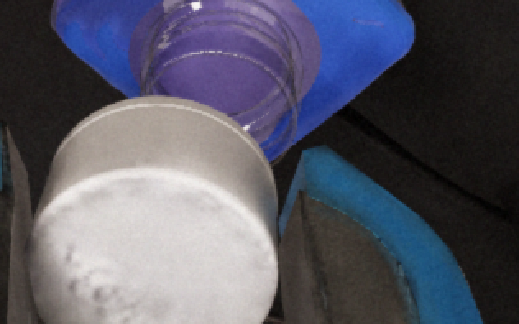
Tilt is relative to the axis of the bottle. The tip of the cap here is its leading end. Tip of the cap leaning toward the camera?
No
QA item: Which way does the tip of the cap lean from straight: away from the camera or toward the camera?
The tip leans 5° away from the camera.
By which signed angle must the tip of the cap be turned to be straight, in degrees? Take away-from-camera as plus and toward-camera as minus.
-5°
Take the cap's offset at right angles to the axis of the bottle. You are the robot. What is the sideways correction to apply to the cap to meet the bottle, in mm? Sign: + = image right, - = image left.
+9.4 mm
